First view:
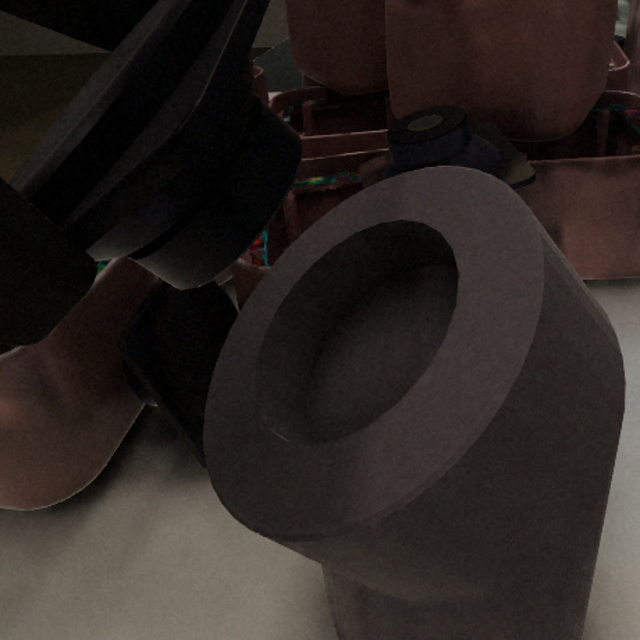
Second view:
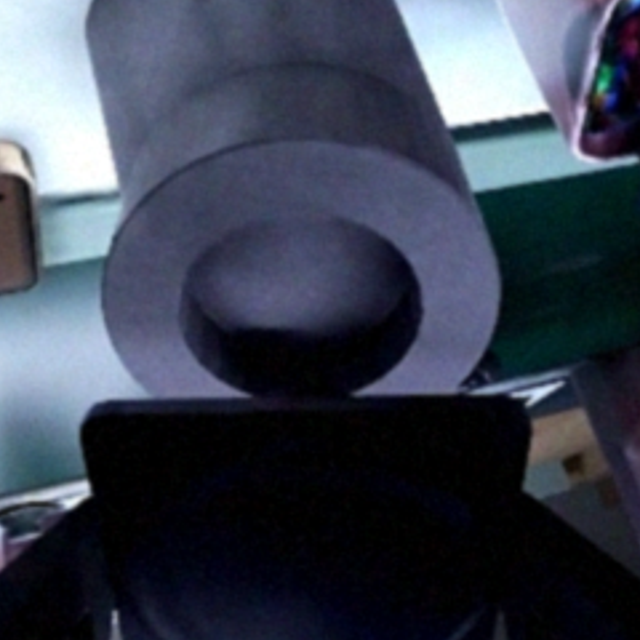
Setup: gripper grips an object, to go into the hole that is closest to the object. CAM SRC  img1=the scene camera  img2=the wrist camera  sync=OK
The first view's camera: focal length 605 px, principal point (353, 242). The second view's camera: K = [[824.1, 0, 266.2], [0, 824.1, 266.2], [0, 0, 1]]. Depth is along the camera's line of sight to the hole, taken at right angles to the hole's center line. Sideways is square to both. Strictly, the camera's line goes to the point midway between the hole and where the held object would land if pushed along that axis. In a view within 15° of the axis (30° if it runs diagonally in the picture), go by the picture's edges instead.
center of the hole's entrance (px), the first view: (347, 321)
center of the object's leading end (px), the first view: (237, 209)
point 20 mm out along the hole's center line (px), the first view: (267, 253)
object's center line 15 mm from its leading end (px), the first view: (150, 142)
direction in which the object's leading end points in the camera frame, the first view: [0.67, 0.56, 0.49]
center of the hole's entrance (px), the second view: (299, 315)
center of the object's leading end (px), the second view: (302, 453)
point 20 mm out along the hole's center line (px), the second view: (301, 396)
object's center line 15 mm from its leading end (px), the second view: (305, 532)
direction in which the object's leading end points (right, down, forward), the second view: [0.02, -0.53, 0.85]
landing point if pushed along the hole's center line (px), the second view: (299, 327)
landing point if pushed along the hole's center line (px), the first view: (360, 316)
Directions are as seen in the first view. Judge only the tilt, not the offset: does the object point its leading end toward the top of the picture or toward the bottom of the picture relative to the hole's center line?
up
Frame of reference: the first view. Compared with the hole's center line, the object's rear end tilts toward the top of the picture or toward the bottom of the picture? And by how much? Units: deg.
3° down
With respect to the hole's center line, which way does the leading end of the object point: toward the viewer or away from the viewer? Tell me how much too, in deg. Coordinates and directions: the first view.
3° toward
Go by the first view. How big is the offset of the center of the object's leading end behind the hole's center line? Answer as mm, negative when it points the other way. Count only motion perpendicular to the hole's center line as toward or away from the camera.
-1.9
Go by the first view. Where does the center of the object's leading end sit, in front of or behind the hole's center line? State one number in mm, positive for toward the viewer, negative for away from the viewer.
1.9
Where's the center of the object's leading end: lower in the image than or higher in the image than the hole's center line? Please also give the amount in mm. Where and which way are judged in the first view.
2.1 mm higher
